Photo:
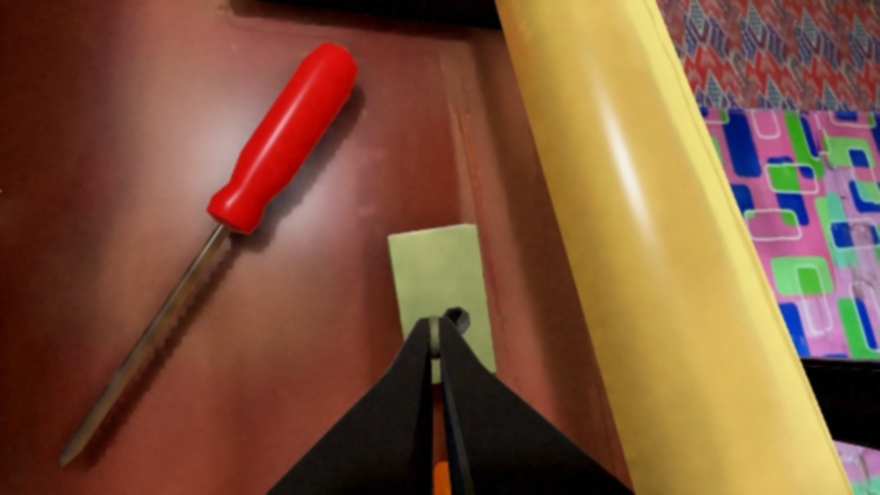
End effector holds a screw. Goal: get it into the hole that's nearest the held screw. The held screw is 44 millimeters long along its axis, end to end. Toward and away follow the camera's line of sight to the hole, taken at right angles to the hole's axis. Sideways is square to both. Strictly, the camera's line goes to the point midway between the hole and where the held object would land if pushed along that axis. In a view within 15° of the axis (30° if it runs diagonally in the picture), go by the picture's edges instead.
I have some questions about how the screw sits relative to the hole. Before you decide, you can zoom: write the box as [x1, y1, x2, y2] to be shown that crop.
[370, 260, 510, 400]
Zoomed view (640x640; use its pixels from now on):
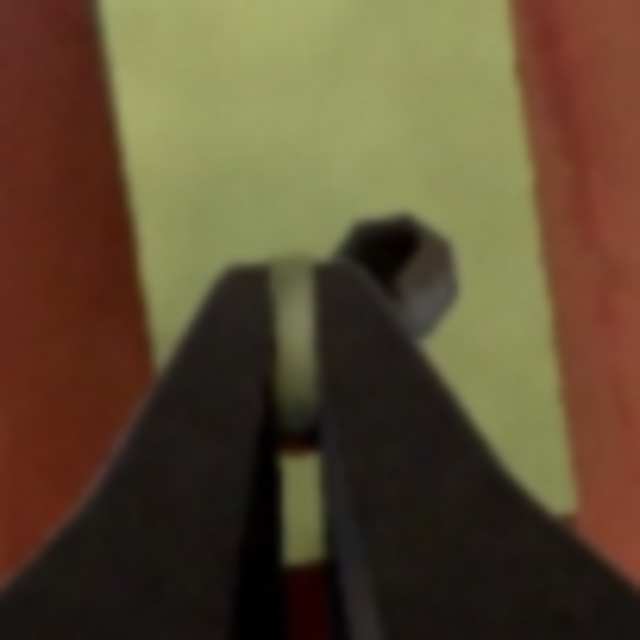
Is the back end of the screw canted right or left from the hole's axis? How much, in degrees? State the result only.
2° left
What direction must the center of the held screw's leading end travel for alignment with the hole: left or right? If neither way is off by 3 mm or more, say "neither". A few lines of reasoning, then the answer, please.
Leading end at [295, 299], hole at [391, 280]
Gap along the axis ≈ 0.7 mm
Pushed straight in, it lands at [295, 296]
Its miss has a component of 95.3 px left
Scale that way ≈ 12.37 px/mm
Offset = 95.3 / 12.37 = 7.7 mm
Answer: right
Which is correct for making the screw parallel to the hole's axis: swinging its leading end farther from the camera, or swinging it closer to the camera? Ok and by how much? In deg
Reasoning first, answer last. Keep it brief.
Leading end at [295, 299]
30 mm back along its center line: [296, 381]
If it were straight, that would be at [338, 431]
The difference has a component of 61.3 px closer to the camera
At about 15.13 px/mm, that's 61.3 / 15.13 = 4.1 mm
Its back end leans asin(4.1 / 30) = 8° that way, so its leading end points farther from the camera
Answer: 8° closer
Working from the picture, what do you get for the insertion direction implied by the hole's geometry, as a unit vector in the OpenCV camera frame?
[-0.10, -0.08, 0.99]
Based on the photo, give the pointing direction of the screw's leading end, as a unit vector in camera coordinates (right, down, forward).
[-0.02, 0.02, 1.00]
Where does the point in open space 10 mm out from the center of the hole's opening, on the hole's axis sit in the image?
[410, 316]
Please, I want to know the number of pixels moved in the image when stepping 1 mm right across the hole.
12.3
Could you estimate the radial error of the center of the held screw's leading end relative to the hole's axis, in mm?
8.0
